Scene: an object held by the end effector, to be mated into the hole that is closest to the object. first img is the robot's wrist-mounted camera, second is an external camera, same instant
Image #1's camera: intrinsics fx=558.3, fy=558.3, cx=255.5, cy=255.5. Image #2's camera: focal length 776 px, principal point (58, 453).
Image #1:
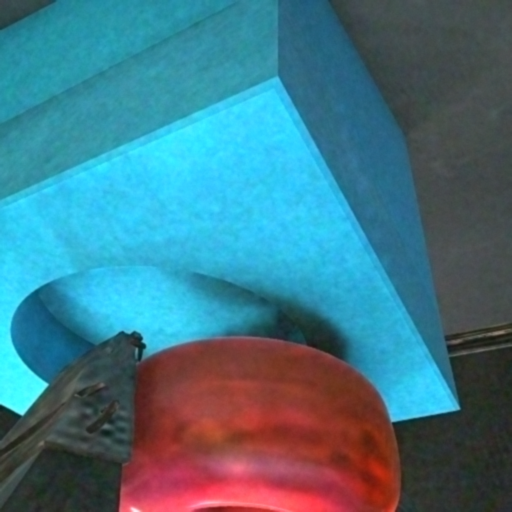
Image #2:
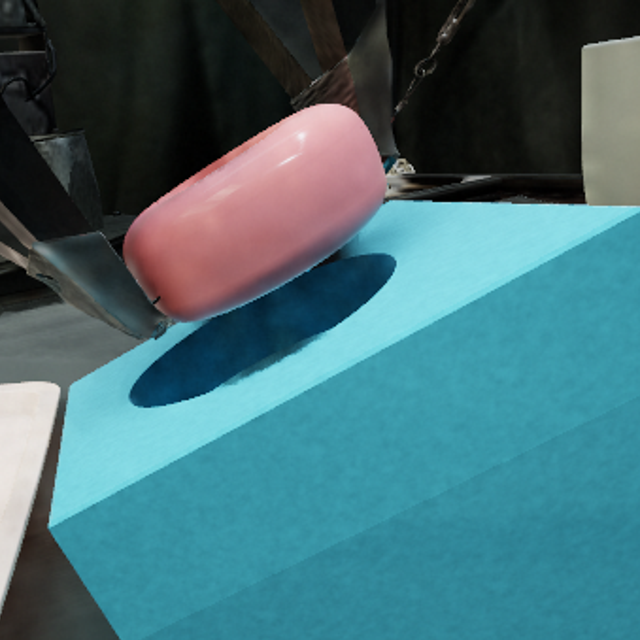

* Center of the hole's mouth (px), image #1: (162, 358)
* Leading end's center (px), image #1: (248, 398)
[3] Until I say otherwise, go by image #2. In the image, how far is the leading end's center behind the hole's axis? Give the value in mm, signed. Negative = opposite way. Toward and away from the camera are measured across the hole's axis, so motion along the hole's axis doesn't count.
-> 16
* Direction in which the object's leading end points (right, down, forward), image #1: [0.04, -0.74, 0.67]
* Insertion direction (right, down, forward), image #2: [0.52, 0.82, 0.25]
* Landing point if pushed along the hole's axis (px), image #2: (288, 292)
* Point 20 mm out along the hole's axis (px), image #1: (148, 450)
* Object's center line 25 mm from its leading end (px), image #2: (222, 170)
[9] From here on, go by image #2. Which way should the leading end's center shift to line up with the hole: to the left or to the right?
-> Left
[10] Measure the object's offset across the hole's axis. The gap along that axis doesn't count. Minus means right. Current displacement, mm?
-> -10 mm
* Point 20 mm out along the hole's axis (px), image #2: (210, 248)
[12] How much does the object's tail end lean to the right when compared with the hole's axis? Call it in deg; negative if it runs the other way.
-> -1
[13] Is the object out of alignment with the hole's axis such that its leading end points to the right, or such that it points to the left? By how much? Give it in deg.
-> Right, 1 degree
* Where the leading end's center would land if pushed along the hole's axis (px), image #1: (249, 369)
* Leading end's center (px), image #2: (275, 266)
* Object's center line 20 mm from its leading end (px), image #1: (243, 496)
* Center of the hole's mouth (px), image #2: (252, 329)
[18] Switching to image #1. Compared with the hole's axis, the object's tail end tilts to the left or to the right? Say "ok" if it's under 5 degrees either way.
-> ok
